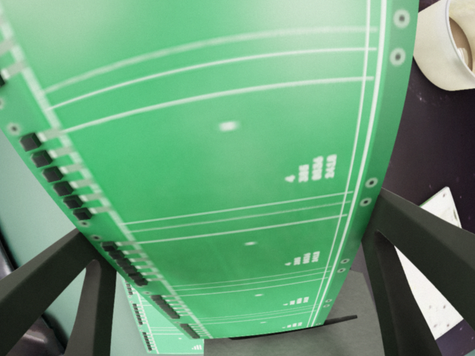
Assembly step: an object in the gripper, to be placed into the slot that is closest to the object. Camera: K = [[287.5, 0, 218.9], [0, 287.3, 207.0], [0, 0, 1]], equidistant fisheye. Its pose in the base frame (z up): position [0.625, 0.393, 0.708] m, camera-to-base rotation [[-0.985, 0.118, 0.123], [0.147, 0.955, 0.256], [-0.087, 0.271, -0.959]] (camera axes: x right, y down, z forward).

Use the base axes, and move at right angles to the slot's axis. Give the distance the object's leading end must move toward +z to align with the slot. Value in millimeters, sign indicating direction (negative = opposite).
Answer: -3
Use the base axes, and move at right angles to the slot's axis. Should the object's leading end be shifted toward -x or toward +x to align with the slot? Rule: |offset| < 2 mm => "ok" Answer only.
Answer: -x
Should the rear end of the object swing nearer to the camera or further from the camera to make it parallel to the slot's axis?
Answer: further
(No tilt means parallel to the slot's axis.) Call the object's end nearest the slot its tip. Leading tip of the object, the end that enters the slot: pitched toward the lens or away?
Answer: Away
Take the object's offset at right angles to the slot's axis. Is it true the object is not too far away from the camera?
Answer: Yes
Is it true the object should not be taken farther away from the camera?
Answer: No
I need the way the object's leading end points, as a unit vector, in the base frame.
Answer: [-0.01, 0.82, -0.57]
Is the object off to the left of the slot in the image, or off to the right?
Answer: It's off to the left.
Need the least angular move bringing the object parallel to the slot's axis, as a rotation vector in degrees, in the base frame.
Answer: [9, 0, 0]
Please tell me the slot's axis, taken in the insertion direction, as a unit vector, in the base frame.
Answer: [0.00, 0.90, -0.44]
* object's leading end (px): (255, 333)
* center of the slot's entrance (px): (293, 327)
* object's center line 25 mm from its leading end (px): (252, 322)
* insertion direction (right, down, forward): [0.17, 0.74, 0.65]
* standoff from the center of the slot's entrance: 6 mm
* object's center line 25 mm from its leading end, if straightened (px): (252, 315)
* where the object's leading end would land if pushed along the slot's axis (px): (256, 337)
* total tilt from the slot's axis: 9°
